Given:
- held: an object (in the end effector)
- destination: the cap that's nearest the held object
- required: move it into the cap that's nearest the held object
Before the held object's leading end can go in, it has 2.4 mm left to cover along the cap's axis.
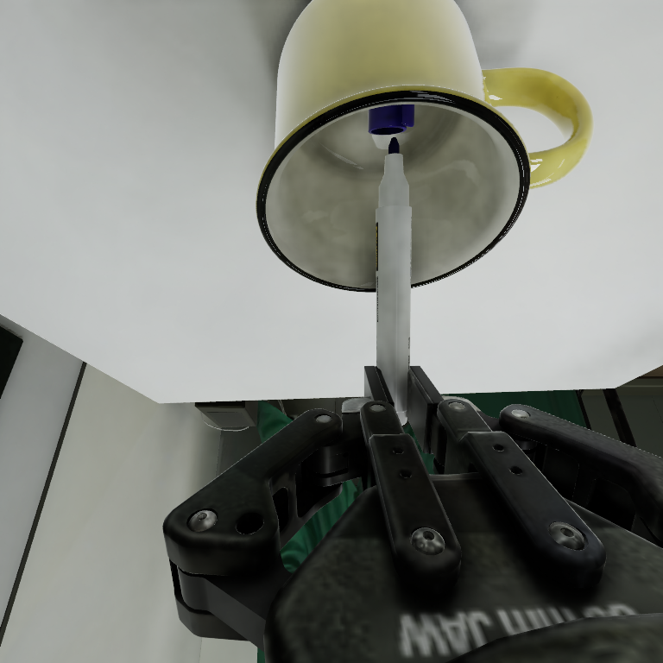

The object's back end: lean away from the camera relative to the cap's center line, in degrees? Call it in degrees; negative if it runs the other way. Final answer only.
-9
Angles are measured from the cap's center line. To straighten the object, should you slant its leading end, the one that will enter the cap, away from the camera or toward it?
toward
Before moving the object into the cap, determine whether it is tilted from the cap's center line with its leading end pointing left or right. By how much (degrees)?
1° left
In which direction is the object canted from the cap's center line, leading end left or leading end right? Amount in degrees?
1° left
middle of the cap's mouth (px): (387, 131)
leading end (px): (393, 136)
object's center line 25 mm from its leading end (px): (393, 200)
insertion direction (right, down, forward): [-0.02, -0.96, -0.29]
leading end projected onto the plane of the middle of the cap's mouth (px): (394, 130)
